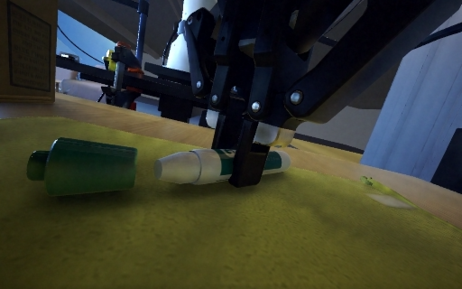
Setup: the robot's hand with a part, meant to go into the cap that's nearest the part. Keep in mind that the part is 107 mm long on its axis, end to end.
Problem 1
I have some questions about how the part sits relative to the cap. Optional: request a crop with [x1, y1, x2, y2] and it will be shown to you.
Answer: [70, 80, 240, 250]
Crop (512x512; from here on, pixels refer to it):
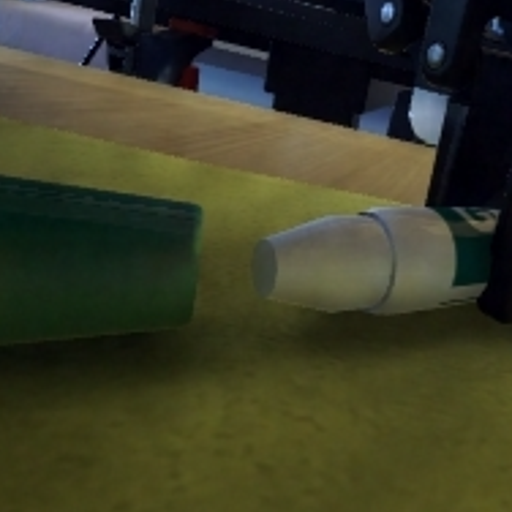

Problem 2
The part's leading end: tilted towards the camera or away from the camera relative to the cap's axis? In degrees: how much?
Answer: 14° towards

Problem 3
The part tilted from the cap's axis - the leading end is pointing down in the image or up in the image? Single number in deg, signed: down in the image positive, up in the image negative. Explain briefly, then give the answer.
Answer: Leading end at (263, 268)
30 mm back along its center line: (430, 257)
If it were straight, that would be at (455, 273)
The difference has a component of 15.5 px up in the image
At about 5.85 px/mm, that's 15.5 / 5.85 = 2.6 mm
Its tail end leans asin(2.6 / 30) = 5° that way, so its leading end points down in the image
=> 5
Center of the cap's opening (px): (194, 264)
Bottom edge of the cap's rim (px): (188, 322)
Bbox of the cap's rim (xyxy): [187, 209, 202, 321]
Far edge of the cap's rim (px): (190, 264)
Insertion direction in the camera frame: [-0.84, -0.10, -0.53]
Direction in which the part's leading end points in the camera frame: [-0.69, -0.04, -0.72]
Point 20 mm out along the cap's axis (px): (344, 268)
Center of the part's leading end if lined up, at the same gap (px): (260, 266)
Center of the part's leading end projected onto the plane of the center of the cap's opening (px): (195, 266)
